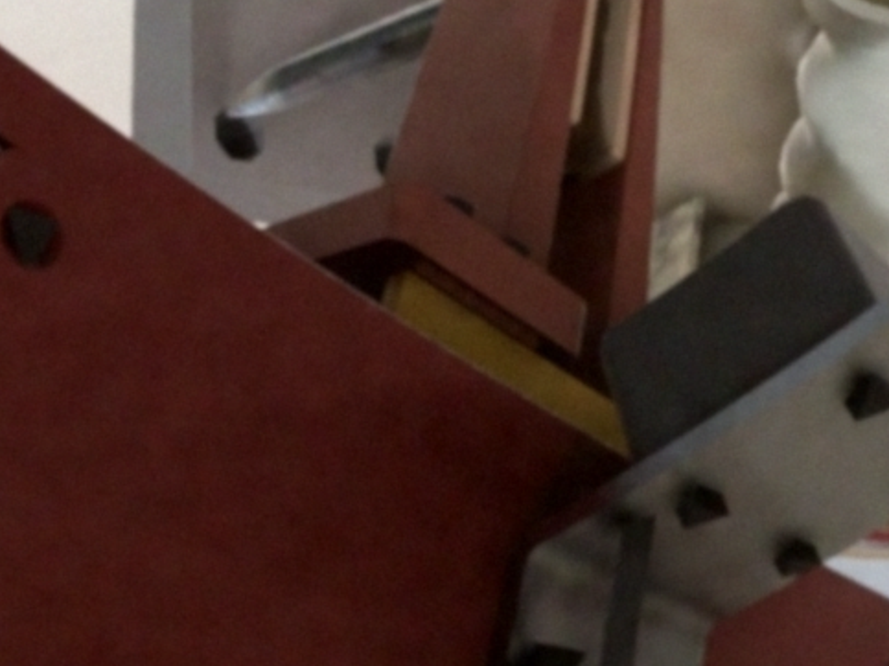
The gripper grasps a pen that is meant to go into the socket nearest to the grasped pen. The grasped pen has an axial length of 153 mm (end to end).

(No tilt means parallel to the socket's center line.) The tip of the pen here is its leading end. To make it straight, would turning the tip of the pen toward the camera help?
No
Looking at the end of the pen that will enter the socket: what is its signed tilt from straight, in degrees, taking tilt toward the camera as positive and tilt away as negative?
3°
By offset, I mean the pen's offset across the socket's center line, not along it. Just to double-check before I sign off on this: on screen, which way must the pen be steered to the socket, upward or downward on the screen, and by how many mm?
Downward, 4.4 mm
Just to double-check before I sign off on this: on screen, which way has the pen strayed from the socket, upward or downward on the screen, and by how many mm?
Upward, 4.4 mm
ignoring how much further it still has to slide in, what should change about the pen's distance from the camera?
make it farther
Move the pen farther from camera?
Yes
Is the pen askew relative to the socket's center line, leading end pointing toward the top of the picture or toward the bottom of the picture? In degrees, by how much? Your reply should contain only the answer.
Up, 4°
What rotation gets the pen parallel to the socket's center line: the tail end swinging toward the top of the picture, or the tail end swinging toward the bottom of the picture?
Up
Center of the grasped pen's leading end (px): [227, 112]
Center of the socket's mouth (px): [239, 133]
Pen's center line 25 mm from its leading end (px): [316, 71]
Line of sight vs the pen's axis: 41°
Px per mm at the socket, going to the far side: 4.2
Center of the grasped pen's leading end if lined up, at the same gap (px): [250, 127]
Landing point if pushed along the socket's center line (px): [217, 118]
